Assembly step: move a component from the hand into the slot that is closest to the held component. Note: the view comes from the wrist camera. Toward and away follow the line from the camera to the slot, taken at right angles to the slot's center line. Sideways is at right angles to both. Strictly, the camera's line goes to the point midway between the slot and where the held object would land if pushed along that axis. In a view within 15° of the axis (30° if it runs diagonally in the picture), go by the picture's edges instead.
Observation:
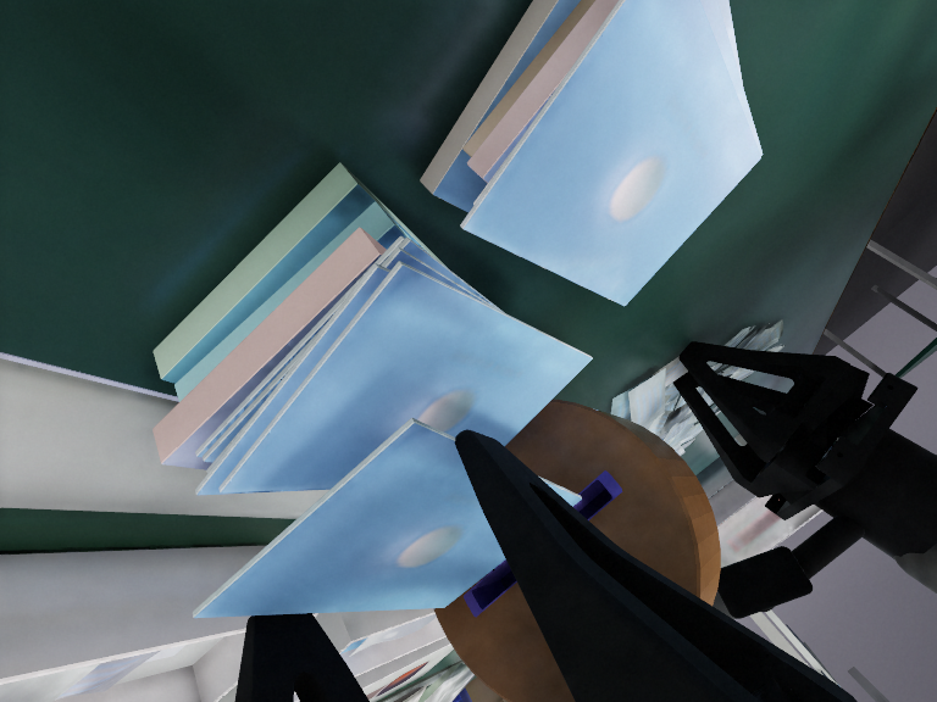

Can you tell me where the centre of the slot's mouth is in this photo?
[537, 547]
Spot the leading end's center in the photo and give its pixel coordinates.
[510, 553]
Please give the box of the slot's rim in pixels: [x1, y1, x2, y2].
[470, 478, 613, 610]
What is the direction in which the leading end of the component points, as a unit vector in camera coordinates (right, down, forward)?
[0.51, 0.38, 0.77]
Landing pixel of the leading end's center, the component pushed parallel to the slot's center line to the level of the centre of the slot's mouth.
[535, 546]
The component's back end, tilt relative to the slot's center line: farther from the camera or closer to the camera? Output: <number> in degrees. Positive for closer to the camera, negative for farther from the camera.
5
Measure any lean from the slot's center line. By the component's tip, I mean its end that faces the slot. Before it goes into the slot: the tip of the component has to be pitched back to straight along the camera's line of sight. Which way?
Toward the lens
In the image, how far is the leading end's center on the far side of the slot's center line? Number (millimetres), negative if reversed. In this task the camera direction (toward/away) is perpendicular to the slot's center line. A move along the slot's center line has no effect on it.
0.6
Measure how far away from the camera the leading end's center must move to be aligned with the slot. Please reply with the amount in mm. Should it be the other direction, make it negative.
-0.6
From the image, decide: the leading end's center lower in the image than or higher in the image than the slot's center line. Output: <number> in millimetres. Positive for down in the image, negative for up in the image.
-0.4
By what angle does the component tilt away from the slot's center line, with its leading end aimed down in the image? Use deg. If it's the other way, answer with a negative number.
9
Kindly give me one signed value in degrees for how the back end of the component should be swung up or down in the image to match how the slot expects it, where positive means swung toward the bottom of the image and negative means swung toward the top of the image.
+9°
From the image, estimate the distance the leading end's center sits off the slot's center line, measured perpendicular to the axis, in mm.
0.7
